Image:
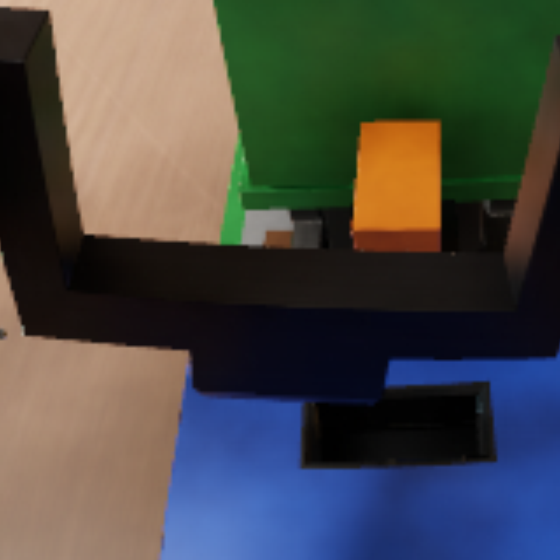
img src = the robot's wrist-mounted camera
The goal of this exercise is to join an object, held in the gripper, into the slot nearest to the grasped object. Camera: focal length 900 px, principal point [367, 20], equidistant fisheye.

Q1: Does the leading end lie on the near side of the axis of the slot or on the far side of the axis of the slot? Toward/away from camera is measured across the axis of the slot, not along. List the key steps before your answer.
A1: Leading end at [289, 378], slot at [397, 425]
Gap along the axis ≈ 17.5 mm
Pushed straight in, it lands at [307, 450]
Its miss has a component of 11.6 px to the near side
Scale that way ≈ 6.88 px/mm
Offset = 11.6 / 6.88 = 1.7 mm
So: near side
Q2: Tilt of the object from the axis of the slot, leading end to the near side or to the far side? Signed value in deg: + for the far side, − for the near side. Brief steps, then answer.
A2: Leading end at [289, 378]
30 mm back along its center line: [295, 173]
If it were straight, that would be at [244, 189]
The difference has a component of 11.8 px to the far side
At about 8.25 px/mm, that's 11.8 / 8.25 = 1.4 mm
Its back end leans asin(1.4 / 30) = 3° that way, so its leading end points to the near side
So: -3
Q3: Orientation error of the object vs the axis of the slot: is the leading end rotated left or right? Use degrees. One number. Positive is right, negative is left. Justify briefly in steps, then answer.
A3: Leading end at [289, 378]
30 mm back along its center line: [295, 173]
If it were straight, that would be at [244, 189]
The difference has a component of 51.8 px right
At about 11.72 px/mm, that's 51.8 / 11.72 = 4.4 mm
Its back end leans asin(4.4 / 30) = 8° that way, so its leading end points left
So: -8
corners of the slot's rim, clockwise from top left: [311, 395], [481, 388], [487, 455], [308, 461]
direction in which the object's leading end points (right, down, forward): [-0.08, 0.85, 0.52]
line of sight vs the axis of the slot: 29°
